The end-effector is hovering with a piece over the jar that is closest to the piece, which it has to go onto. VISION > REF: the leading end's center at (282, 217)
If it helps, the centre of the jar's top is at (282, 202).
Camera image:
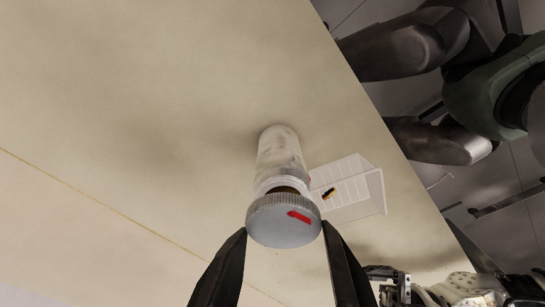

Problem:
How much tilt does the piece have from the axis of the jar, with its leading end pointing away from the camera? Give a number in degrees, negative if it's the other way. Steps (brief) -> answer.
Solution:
If it were straight, the piece would be seen about 49° from end-on
It's seen about 54° from end-on
Its tail end leans 54 - 49 = 5° farther from the camera, so its leading end points closer to the camera
Answer: -5
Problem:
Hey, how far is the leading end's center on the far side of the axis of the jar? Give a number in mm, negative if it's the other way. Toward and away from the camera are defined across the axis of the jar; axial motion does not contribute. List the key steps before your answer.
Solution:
Leading end at (282, 217), jar at (282, 202)
Gap along the axis ≈ 19.8 mm
Pushed straight on, it lands at (281, 197)
Its miss has a component of 5.2 px closer to the camera
Scale that way ≈ 0.95 px/mm
Offset = 5.2 / 0.95 = 5.5 mm
Answer: -5.5
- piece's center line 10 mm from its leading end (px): (283, 230)
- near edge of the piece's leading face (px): (281, 191)
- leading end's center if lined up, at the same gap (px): (283, 223)
